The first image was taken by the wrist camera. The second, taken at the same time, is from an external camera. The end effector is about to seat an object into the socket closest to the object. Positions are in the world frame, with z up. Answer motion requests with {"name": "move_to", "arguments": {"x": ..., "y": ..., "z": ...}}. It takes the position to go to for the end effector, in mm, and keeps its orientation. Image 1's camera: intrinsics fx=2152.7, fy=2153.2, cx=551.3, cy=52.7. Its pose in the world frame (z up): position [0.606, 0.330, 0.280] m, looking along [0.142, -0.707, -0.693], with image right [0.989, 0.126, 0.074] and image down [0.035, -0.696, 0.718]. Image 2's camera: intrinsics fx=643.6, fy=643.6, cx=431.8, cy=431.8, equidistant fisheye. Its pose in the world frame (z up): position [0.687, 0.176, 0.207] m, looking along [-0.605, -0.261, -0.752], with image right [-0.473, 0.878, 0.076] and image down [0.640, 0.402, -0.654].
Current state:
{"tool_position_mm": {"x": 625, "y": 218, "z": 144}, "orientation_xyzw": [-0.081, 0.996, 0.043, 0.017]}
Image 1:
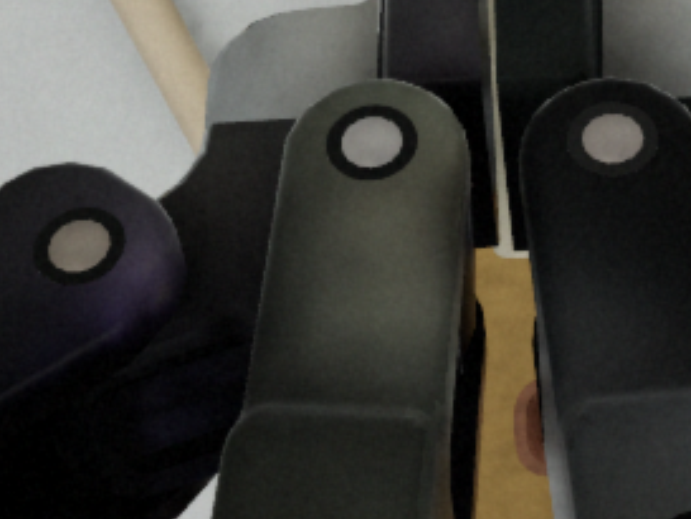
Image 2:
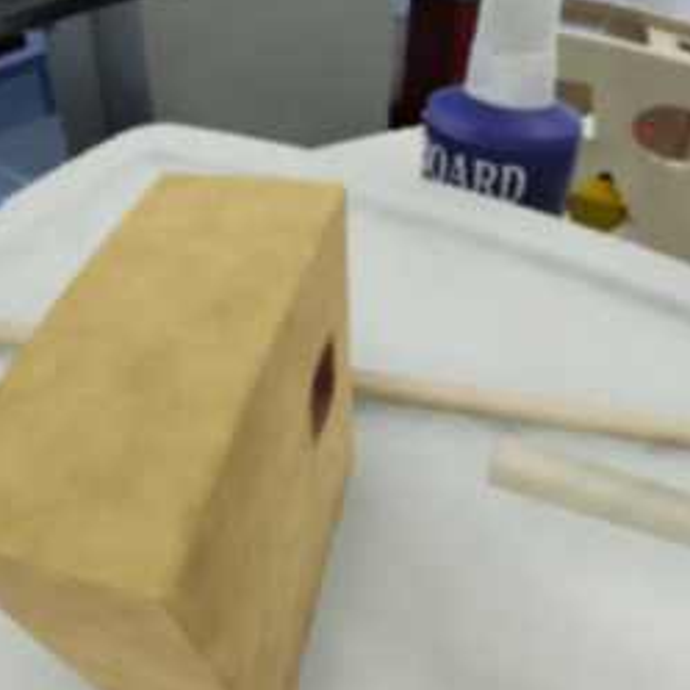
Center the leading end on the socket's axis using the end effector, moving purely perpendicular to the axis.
{"name": "move_to", "arguments": {"x": 625, "y": 218, "z": 152}}
